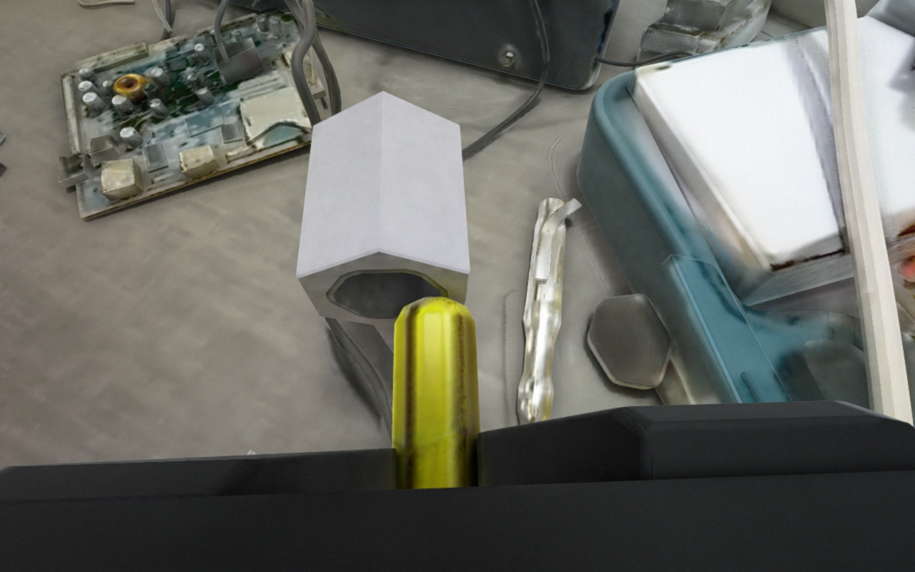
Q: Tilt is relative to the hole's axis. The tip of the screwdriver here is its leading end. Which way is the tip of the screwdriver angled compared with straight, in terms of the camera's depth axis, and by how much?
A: Toward the camera, 13°
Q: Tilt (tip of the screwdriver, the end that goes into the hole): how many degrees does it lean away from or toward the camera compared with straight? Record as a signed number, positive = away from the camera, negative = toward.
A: -13°
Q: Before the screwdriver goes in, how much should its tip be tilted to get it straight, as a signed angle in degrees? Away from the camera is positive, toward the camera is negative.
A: +13°
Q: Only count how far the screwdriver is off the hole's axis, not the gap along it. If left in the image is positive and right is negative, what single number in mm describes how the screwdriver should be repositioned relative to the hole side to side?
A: +11.0 mm
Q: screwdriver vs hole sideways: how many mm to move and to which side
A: 11.0 mm, left
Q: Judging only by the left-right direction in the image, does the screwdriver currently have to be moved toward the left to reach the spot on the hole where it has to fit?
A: Yes
